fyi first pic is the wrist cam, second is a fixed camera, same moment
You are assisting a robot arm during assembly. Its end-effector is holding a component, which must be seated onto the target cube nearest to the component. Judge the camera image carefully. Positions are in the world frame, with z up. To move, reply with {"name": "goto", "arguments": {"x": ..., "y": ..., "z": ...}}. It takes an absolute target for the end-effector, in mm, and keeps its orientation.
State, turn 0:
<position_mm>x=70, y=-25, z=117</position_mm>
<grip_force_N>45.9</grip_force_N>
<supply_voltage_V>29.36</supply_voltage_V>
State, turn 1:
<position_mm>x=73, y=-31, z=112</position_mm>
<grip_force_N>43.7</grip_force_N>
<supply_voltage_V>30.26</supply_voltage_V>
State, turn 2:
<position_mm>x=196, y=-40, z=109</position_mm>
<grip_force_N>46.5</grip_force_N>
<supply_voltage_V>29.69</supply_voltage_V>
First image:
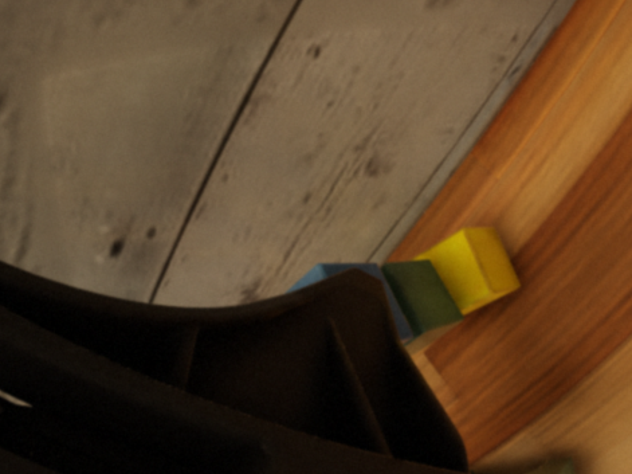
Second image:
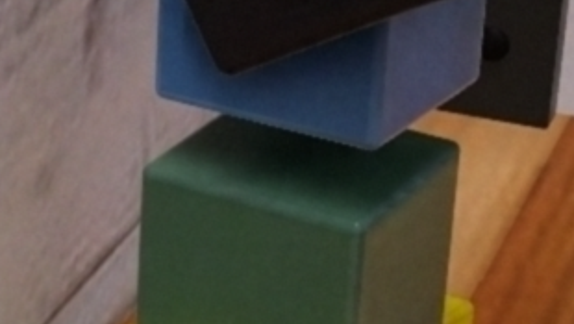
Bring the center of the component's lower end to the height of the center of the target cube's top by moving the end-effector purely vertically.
{"name": "goto", "arguments": {"x": 196, "y": -40, "z": 101}}
